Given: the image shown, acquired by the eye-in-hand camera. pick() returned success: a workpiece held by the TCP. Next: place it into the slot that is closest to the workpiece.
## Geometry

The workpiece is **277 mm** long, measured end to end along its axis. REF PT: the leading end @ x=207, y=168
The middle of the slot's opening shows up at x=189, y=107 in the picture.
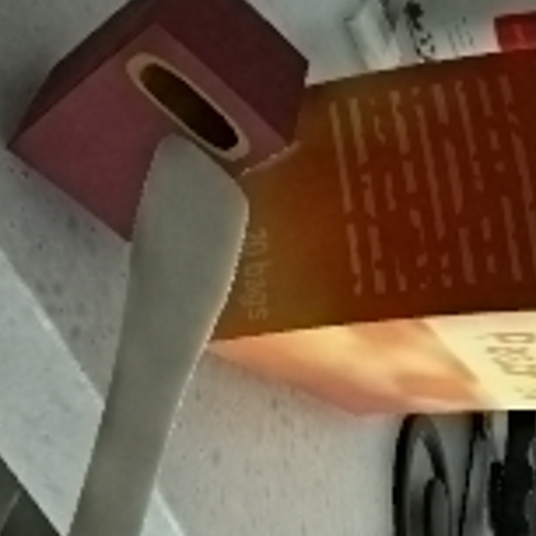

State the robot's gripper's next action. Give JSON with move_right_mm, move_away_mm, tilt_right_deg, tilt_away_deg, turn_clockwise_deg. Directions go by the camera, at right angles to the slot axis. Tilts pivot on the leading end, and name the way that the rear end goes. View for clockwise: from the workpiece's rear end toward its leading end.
{"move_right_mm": -6.8, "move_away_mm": -6.8, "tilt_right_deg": -2, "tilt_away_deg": 3, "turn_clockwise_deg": 0}
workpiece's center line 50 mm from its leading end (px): x=162, y=335
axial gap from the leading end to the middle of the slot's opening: 8.9 mm
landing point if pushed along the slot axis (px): x=214, y=144
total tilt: 3.8 deg
